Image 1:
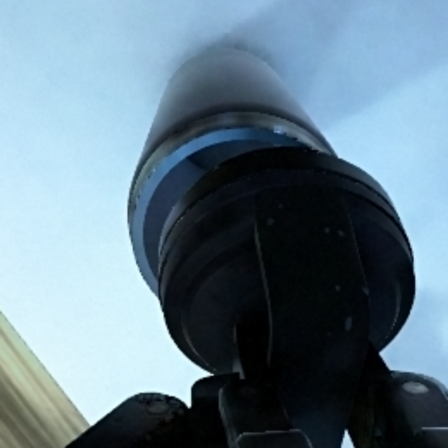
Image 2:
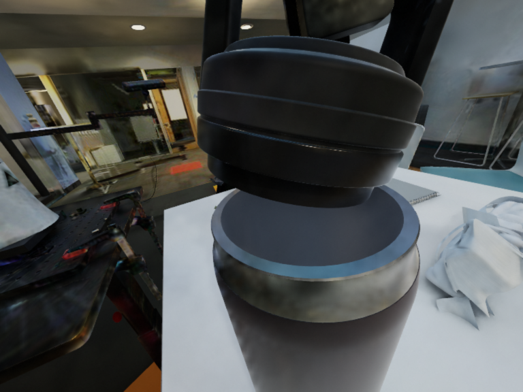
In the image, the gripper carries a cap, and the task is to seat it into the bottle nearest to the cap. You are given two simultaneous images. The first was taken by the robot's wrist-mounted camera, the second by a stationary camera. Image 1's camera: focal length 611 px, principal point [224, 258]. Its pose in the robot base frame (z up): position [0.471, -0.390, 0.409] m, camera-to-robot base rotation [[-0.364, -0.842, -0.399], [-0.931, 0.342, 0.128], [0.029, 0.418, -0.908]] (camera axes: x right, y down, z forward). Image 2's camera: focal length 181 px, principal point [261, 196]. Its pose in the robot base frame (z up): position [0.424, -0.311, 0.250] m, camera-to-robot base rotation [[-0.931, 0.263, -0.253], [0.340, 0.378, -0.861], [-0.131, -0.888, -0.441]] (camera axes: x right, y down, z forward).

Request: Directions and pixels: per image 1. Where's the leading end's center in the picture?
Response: [276, 238]

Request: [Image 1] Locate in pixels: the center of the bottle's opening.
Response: [242, 237]

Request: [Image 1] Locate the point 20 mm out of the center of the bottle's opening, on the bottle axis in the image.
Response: [246, 261]

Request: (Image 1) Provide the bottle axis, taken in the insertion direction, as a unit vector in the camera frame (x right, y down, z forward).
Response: [-0.03, -0.42, 0.91]

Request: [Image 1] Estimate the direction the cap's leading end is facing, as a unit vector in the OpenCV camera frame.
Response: [-0.05, -0.65, 0.76]

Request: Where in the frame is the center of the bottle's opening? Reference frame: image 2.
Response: [301, 201]

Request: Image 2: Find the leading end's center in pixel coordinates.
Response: [286, 169]

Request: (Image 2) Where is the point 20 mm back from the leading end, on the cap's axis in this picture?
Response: [296, 122]

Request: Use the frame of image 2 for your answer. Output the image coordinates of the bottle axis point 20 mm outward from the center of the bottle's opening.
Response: [300, 155]

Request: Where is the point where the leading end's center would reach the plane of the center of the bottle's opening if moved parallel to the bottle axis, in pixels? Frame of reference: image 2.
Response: [288, 192]

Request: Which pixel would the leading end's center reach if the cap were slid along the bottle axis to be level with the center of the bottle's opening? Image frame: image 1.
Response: [272, 225]

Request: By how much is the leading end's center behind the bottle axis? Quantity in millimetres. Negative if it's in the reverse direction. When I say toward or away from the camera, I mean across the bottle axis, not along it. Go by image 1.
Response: -2.3

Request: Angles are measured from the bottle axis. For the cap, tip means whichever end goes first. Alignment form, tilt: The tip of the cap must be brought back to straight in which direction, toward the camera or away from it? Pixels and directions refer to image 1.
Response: The tip must be brought back 16° away from the camera.

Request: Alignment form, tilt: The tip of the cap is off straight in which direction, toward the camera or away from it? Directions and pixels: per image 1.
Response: The tip is off straight by 16° toward the camera.

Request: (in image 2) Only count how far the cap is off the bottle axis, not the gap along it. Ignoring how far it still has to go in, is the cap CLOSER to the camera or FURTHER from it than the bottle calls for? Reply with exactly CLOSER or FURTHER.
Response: FURTHER

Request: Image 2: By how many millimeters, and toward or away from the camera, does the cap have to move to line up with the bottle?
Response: 9.8 mm toward the camera.
